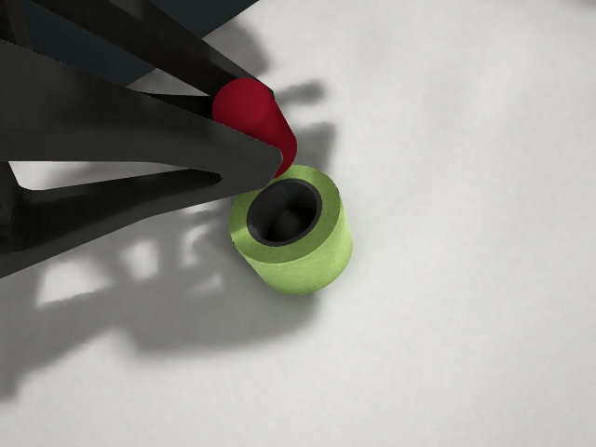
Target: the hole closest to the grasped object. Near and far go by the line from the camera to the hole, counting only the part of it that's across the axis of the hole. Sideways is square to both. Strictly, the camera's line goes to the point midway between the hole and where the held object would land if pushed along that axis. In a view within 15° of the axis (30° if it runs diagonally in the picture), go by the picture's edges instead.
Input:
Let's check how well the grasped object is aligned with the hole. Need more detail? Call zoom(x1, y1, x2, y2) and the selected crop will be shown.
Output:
zoom(120, 0, 400, 280)
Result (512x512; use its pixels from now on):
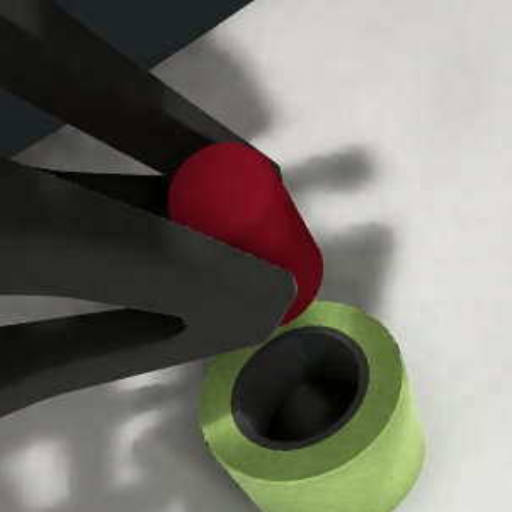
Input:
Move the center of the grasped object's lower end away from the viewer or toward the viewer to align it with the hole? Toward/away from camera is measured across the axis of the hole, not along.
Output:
toward
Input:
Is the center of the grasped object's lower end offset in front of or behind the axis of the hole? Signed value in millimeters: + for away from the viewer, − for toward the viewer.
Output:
10.4
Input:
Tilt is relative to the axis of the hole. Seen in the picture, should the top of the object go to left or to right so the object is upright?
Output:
right
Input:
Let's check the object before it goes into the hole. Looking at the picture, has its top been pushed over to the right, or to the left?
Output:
Left
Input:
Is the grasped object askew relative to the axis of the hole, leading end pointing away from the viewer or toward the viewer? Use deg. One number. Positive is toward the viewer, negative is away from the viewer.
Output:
-13
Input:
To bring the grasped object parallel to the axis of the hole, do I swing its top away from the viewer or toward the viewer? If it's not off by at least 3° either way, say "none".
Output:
away
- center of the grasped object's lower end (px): (271, 279)
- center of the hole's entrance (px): (297, 384)
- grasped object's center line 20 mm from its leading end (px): (223, 211)
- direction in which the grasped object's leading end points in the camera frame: [0.25, 0.28, 0.93]
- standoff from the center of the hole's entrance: 14.3 mm
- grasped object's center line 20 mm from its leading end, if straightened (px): (224, 182)
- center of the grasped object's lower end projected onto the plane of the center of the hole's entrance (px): (296, 332)
